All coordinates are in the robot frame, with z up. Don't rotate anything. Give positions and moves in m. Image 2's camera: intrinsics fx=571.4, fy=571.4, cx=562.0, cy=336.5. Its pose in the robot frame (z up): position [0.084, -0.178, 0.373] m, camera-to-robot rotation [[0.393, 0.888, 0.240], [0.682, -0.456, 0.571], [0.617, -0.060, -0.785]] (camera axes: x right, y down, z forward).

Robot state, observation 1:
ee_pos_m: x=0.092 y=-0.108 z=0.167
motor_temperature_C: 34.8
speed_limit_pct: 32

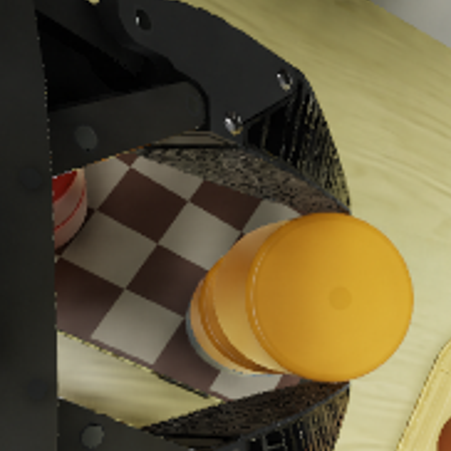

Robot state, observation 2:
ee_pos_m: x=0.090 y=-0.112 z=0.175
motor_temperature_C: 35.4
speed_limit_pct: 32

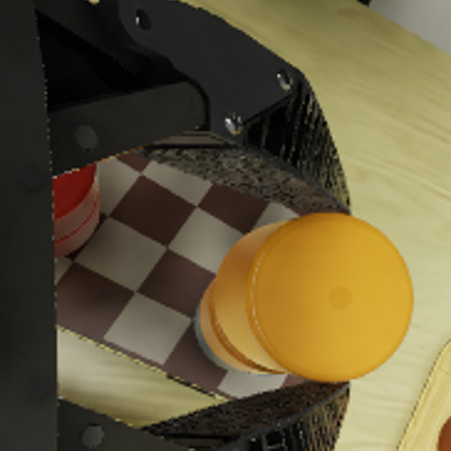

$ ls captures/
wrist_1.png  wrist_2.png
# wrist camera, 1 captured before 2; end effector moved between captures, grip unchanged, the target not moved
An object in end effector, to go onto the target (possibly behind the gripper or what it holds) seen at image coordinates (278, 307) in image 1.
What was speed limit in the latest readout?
32%

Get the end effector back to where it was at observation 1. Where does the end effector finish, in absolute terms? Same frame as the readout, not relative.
x=0.092 y=-0.108 z=0.167
